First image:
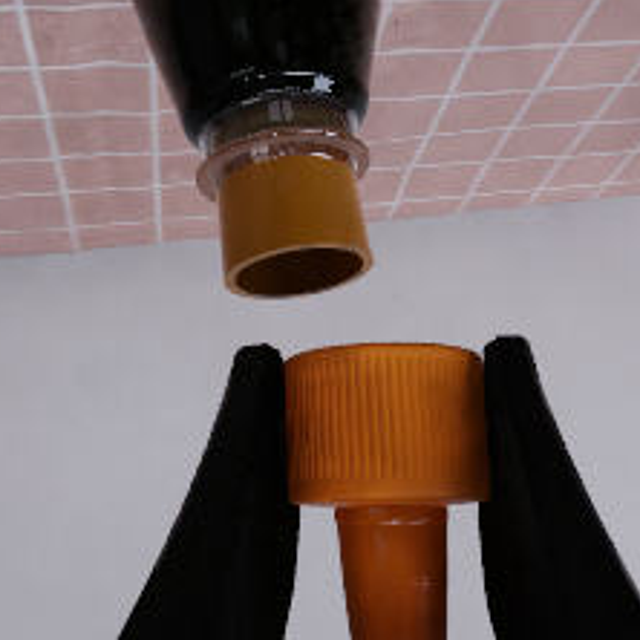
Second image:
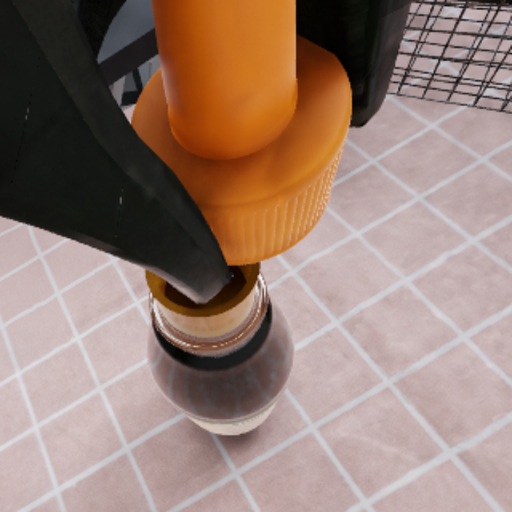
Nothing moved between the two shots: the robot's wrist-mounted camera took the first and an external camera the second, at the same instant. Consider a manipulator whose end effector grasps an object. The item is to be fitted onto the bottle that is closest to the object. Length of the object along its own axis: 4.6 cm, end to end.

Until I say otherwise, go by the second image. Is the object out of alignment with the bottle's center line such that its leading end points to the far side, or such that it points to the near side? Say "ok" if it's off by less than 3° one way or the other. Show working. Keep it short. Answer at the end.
If it were straight, the object would be seen about 39° from end-on
It's seen about 31° from end-on
Its tail end leans 39 - 31 = 8° to the near side, so its leading end points to the far side
So: far side
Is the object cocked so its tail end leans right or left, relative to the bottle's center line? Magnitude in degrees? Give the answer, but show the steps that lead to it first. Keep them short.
Leading end at [237, 186]
30 mm back along its center line: [219, 41]
If it were straight, that would be at [235, 11]
The difference has a component of 19.9 px left
At about 9.47 px/mm, that's 19.9 / 9.47 = 2.1 mm
Its tail end leans asin(2.1 / 30) = 4° that way, so its leading end points right
So: 4° left
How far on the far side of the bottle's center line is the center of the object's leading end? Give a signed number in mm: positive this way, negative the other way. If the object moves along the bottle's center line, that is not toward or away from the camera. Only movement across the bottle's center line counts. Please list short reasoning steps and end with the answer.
The second image: leading end at [237, 186], bottle at [200, 263]
The first image: leading end at [382, 361], bottle at [299, 273]
Let g be the gap along the axis, d the offset away from the second image's camera, and s the offset to the right in the second image
s ≈ 8.8 mm
In the second image it looks 12.5 mm out along the axis: 0.48 g + 0.87 d - 0.1 s = 12.5
In the first image it looks 15.2 mm out along the axis: 0.94 g - 0.26 d + 0.2 s = 15.2
Solving: g = 16.1 mm, d = 6.5 mm
So: 6.5
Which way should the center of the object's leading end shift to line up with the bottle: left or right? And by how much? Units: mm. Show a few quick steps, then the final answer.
Leading end at [237, 186], bottle at [200, 263]
Gap along the axis ≈ 16.1 mm
Pushed straight on, it lands at [238, 233]
Its miss has a component of 40.5 px right
Scale that way ≈ 4.61 px/mm
Offset = 40.5 / 4.61 = 8.8 mm
So: 8.8 mm left
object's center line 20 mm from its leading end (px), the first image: [389, 505]
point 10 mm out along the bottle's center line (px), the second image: [195, 239]
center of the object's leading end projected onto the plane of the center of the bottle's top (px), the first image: [364, 263]
